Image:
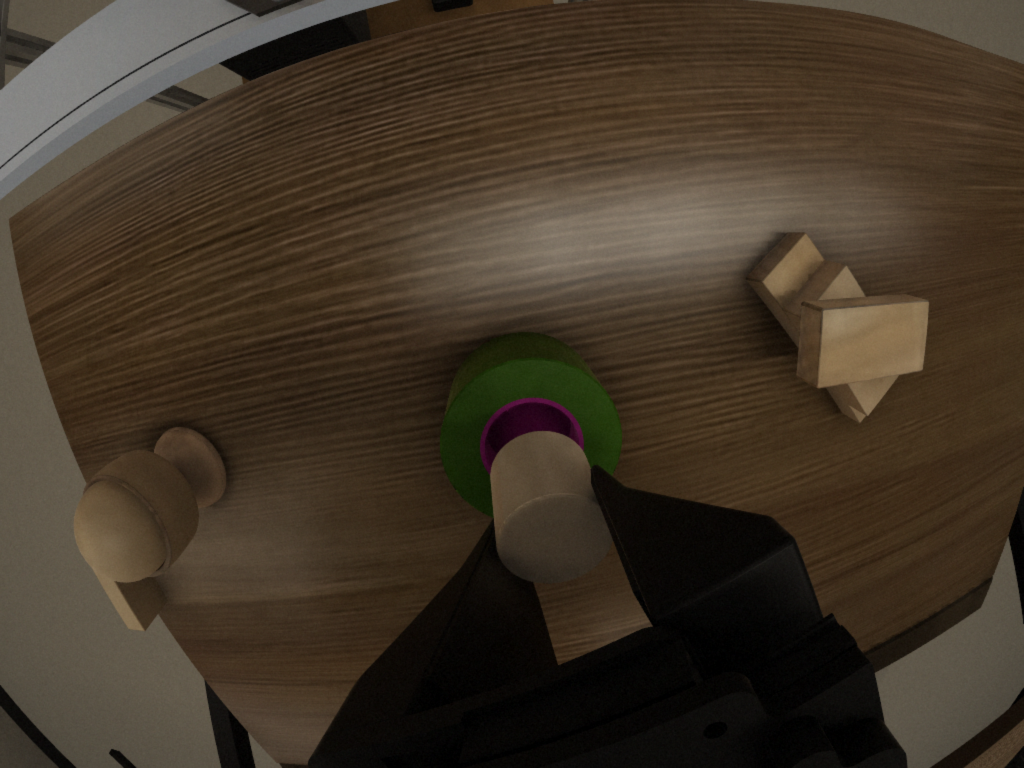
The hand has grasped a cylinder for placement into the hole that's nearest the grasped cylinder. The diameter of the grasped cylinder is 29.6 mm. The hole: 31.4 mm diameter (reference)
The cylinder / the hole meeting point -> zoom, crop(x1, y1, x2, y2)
crop(420, 370, 670, 620)
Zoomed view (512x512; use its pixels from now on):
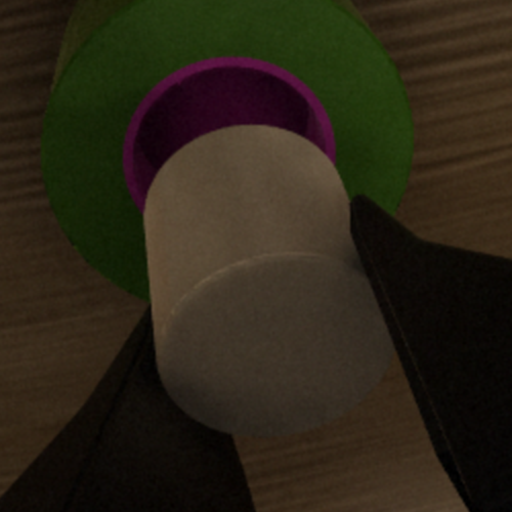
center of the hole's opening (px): [230, 159]
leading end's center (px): [245, 213]
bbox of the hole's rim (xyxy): [133, 66, 325, 245]
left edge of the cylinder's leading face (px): [143, 233]
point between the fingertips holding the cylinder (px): [283, 284]
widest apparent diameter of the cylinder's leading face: 201 px
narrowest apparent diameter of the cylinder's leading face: 168 px
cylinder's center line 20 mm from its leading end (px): [265, 300]
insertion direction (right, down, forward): [-0.04, -0.30, 0.95]
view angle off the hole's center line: 25 degrees
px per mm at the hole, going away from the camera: 5.7
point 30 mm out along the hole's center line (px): [248, 254]
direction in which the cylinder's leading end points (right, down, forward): [-0.08, -0.40, 0.91]
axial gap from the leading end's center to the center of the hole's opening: 17 mm
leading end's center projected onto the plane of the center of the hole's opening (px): [234, 162]
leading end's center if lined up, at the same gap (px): [240, 210]

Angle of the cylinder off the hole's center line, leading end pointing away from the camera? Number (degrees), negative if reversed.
-7

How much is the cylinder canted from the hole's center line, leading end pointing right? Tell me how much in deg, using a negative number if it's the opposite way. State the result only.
-1
